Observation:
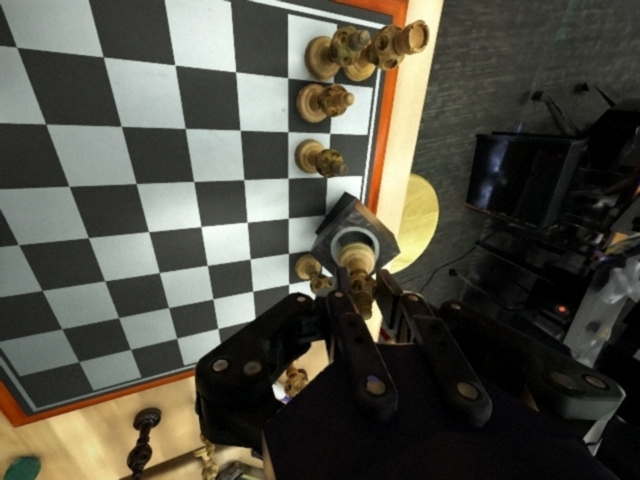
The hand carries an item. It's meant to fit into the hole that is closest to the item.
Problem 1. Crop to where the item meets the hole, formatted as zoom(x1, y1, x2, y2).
zoom(280, 190, 440, 350)
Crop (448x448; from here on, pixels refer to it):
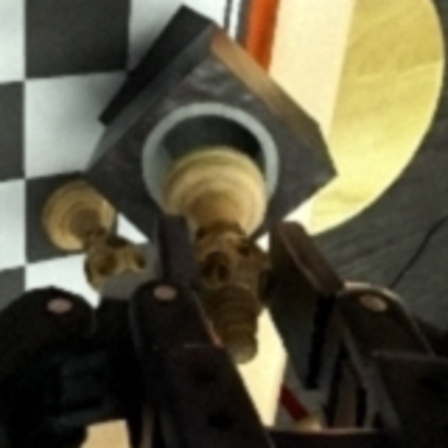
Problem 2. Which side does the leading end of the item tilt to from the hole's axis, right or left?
Left
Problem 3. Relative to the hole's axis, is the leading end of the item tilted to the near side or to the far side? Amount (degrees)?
5 deg to the near side
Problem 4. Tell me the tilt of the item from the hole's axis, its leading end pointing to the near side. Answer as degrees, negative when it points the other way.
5
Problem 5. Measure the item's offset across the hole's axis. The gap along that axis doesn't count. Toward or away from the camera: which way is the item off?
Away from the camera
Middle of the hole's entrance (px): (209,167)
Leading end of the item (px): (212,188)
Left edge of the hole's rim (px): (152,163)
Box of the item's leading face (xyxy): [162, 143, 262, 231]
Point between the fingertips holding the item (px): (224,252)
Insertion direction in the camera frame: [0.16, -0.33, 0.93]
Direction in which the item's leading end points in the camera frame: [0.04, -0.41, 0.91]
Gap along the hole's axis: 6.2 mm
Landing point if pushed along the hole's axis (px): (212,180)
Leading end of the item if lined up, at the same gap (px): (208,175)
